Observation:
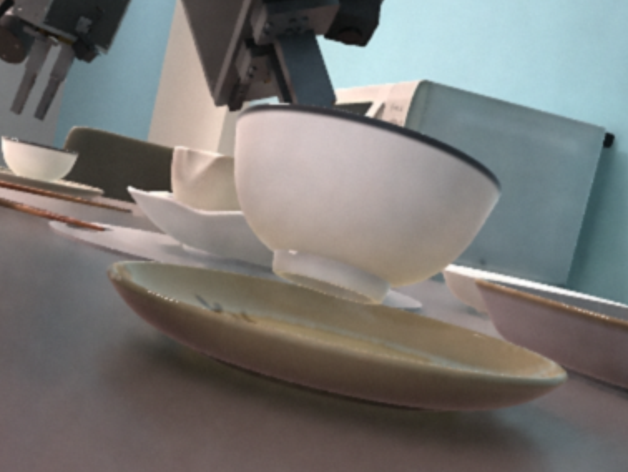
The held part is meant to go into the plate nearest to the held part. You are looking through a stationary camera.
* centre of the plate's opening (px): [332, 312]
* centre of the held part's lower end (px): [326, 288]
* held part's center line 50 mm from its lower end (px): [360, 176]
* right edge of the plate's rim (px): [554, 364]
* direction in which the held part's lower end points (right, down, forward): [-0.30, 0.95, -0.07]
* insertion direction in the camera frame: [-0.21, 0.97, 0.12]
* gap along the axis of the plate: 11 mm
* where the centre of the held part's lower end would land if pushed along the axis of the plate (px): [320, 314]
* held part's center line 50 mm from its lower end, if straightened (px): [353, 171]
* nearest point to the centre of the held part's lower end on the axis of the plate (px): [338, 287]

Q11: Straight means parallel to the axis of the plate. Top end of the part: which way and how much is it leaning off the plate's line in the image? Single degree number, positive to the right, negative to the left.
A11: 3.8°

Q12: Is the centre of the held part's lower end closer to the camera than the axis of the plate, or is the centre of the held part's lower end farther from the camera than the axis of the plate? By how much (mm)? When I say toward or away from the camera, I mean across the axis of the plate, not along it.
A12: Unclear from this view: probably between 34 mm closer and 5 mm closer. I'd look again from closer, or from another side.

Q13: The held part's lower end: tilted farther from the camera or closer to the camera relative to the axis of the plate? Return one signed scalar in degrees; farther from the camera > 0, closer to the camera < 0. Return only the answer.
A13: -11.1

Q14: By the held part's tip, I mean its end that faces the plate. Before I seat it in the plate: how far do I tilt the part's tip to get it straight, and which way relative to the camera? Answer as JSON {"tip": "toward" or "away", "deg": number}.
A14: {"tip": "away", "deg": 11.1}
